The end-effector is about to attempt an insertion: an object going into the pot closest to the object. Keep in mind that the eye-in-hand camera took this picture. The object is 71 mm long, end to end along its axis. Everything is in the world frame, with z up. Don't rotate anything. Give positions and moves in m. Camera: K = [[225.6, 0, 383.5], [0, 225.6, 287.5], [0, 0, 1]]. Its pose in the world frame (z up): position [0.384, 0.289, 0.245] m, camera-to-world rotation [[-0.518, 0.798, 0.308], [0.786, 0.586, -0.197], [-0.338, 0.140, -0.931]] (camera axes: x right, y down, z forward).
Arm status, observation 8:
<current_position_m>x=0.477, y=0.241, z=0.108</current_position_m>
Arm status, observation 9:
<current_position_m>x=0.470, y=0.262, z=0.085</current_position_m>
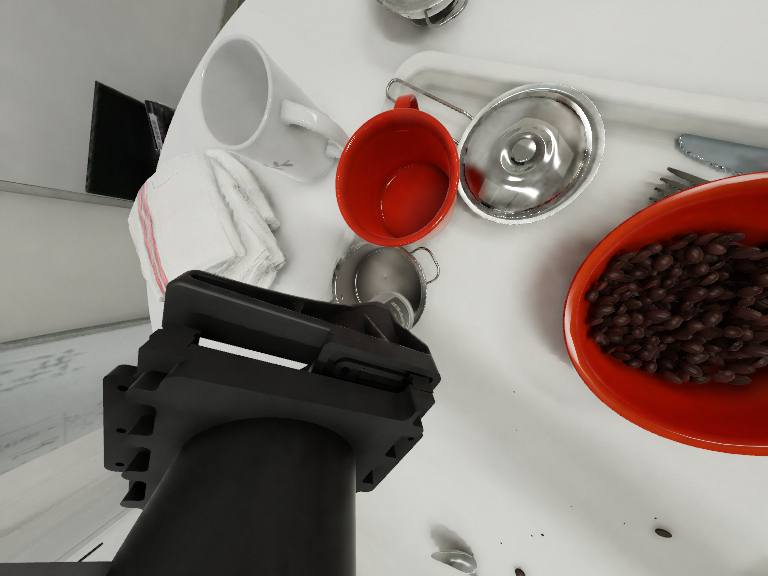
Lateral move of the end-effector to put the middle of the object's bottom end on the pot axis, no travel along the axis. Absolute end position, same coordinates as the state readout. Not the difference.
x=0.463, y=0.237, z=0.085

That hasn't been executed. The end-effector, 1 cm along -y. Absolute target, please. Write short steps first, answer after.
Now at x=0.470, y=0.262, z=0.085
Move by x=0.000, y=-0.010, z=0.000
x: 0.470 + 0.000 = 0.470
y: 0.262 - 0.010 = 0.252
z: 0.085 + 0.000 = 0.085
Answer: x=0.470, y=0.252, z=0.085
